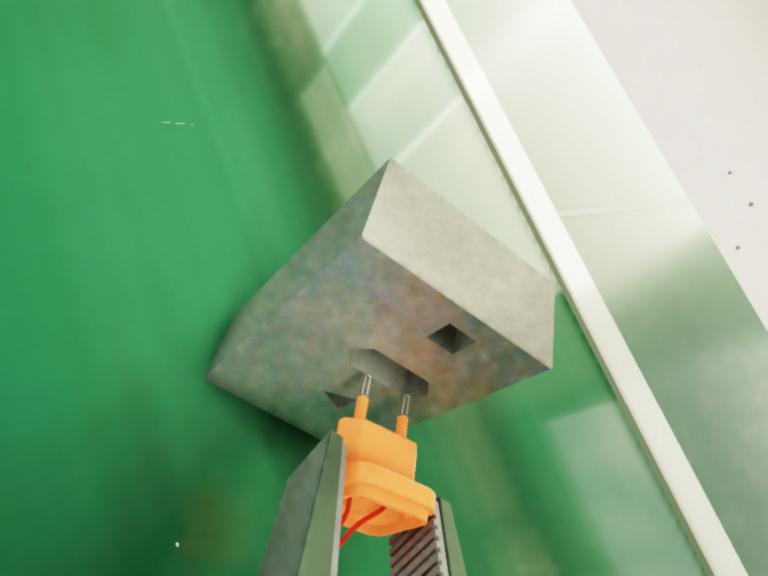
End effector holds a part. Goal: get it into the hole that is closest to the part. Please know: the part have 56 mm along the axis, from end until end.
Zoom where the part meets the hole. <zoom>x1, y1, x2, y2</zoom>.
<zoom>240, 236, 580, 576</zoom>
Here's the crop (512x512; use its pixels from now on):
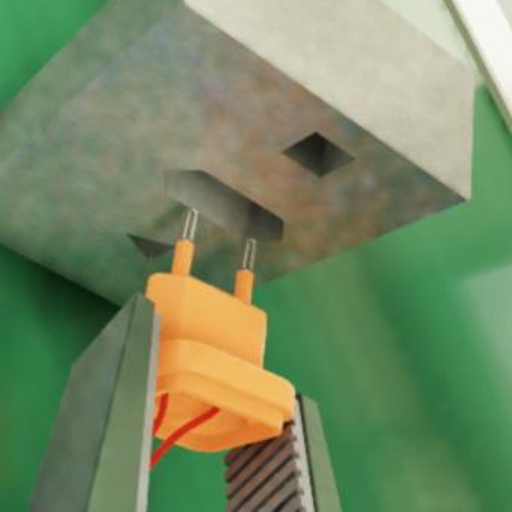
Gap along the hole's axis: 1 mm
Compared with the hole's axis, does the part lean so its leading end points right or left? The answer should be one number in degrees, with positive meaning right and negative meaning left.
-5
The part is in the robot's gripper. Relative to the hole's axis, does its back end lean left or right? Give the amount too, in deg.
Right, 5°
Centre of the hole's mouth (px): (224, 206)
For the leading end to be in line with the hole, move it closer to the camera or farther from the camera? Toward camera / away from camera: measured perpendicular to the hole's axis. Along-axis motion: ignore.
Closer
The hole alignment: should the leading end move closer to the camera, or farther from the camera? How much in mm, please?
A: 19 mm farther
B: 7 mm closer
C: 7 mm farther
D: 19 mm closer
B
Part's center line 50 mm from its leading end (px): (188, 443)
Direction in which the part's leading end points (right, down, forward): [0.13, -0.75, 0.64]
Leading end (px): (220, 225)
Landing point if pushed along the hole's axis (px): (222, 221)
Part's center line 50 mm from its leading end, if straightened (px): (166, 438)
